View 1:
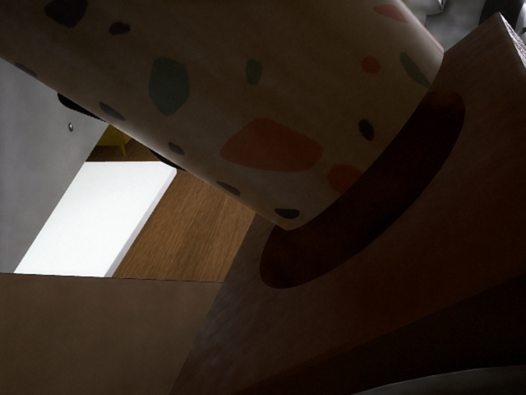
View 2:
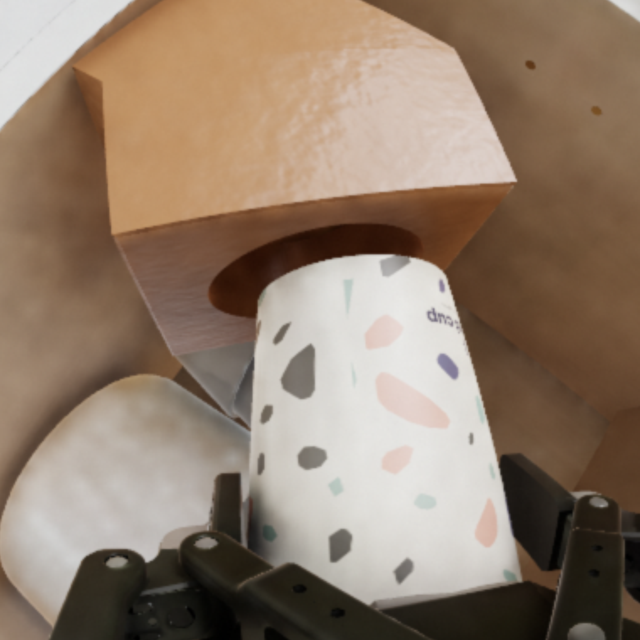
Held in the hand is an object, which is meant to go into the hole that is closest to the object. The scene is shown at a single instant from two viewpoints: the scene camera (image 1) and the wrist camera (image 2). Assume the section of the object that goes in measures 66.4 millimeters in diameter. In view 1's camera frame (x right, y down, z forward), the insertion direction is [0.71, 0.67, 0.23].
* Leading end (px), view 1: (355, 139)
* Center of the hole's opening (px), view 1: (350, 184)
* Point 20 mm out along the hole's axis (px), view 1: (299, 133)
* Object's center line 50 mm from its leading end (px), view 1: (202, 12)
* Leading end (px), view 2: (353, 296)
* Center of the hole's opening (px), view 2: (317, 277)
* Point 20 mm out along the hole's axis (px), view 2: (331, 336)
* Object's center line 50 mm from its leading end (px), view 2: (370, 456)
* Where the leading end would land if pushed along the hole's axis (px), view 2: (346, 271)
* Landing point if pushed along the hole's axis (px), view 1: (378, 162)
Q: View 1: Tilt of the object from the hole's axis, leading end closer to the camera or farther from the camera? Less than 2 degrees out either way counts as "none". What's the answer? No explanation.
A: Closer
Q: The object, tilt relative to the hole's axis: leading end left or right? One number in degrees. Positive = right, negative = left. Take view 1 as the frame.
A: 6
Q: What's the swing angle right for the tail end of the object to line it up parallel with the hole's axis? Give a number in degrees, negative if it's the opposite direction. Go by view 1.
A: 6
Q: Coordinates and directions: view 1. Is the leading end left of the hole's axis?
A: No
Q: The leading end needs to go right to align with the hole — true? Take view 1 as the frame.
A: No
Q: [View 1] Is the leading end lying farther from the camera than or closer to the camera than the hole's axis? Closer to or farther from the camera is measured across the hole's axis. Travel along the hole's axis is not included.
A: Closer
